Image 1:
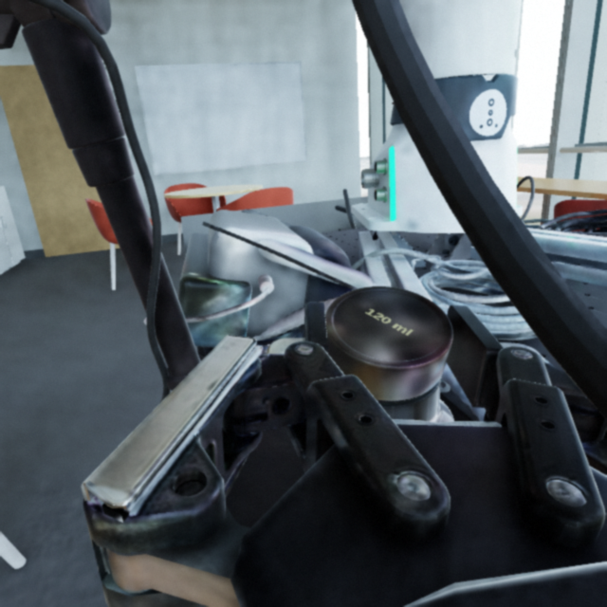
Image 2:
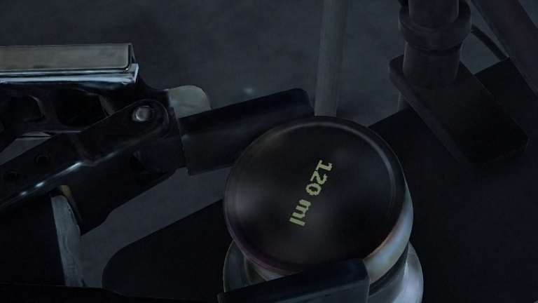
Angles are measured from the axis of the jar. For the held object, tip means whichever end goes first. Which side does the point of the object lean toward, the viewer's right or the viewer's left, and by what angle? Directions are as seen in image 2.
The viewer's right, 13°
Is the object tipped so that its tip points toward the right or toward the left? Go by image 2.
Its tip points toward the right.
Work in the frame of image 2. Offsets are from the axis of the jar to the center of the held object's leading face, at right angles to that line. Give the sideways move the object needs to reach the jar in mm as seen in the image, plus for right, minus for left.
+1 mm
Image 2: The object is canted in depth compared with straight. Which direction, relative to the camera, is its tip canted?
Away from the camera
